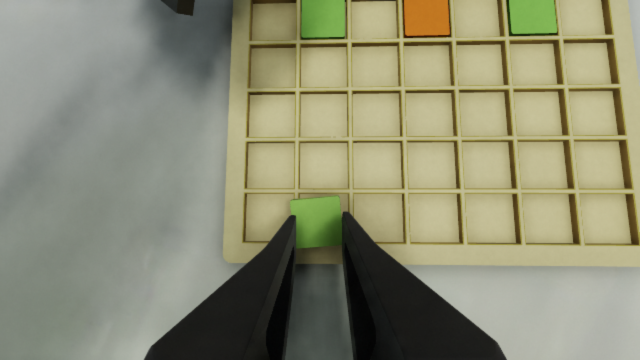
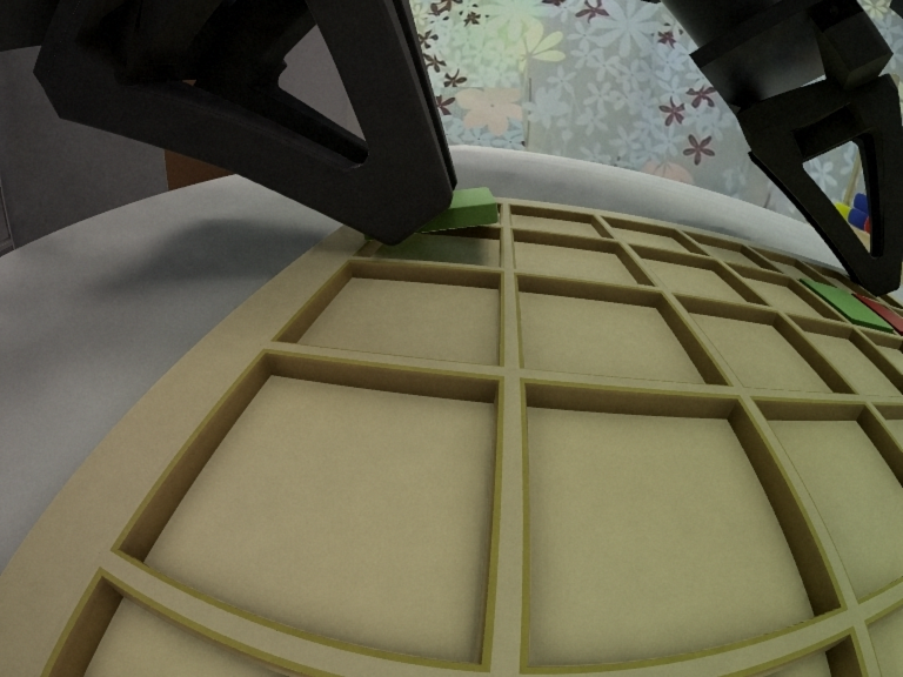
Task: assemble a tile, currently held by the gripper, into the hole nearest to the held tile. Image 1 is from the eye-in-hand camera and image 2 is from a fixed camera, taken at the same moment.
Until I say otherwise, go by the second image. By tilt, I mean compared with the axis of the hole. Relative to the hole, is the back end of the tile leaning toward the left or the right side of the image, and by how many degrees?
Toward the left side, 10.1 degrees

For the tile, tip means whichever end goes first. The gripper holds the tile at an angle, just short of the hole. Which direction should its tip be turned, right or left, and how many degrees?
Left, 10.1 degrees

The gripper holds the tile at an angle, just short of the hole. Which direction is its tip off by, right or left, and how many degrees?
Right, 10.1 degrees

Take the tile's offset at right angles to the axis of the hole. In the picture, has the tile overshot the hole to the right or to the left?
It has overshot to the left.

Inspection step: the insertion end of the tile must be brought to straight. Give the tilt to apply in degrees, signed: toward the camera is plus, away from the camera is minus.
-3.1°

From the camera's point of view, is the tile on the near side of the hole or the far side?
The far side.

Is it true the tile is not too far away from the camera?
No

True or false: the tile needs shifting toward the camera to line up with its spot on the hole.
True
